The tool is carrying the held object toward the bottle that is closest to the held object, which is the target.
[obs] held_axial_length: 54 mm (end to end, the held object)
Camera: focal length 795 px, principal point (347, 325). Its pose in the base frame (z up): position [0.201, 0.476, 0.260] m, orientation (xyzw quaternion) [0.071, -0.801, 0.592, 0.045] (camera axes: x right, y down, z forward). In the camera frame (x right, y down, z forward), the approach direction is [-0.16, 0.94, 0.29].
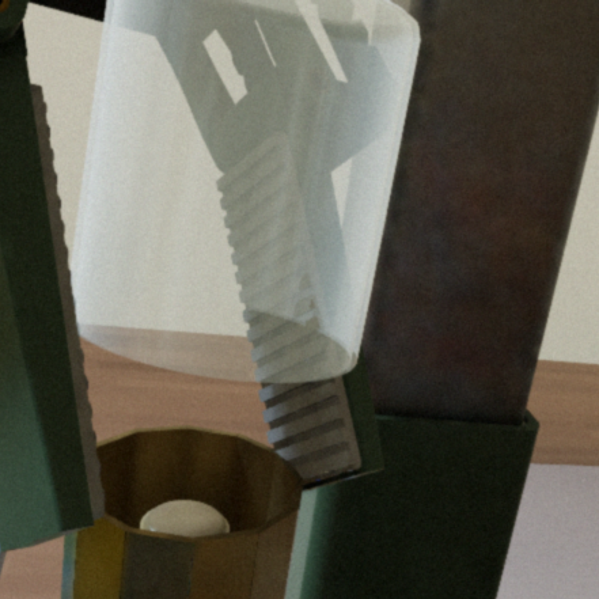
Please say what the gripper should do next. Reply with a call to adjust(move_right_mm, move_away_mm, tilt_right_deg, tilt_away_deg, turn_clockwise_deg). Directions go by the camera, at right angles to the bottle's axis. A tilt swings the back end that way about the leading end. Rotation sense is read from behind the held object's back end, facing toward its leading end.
adjust(-1.6, 3.0, -3, -4, 0)
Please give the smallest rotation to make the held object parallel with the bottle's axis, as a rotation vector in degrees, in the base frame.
[-4, 2, 0]
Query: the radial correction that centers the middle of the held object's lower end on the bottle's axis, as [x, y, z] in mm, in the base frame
[2.1, -2.7, 0.0]
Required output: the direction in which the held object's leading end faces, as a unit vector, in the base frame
[0.04, 0.07, -1.00]
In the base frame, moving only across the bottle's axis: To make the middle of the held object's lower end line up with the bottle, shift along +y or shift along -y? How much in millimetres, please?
-y, 3 mm
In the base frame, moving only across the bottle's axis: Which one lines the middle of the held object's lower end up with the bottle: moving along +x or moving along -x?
+x
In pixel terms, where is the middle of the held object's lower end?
(215, 334)
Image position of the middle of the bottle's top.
(190, 475)
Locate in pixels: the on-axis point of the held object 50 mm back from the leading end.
(268, 16)
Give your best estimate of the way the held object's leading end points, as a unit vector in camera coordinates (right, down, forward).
[-0.20, 0.95, 0.22]
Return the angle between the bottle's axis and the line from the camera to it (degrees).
61°
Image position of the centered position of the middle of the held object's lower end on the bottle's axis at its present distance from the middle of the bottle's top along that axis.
(206, 327)
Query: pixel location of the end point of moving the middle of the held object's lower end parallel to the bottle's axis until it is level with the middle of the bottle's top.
(198, 484)
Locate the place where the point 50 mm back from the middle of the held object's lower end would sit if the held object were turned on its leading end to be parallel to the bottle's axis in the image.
(252, 11)
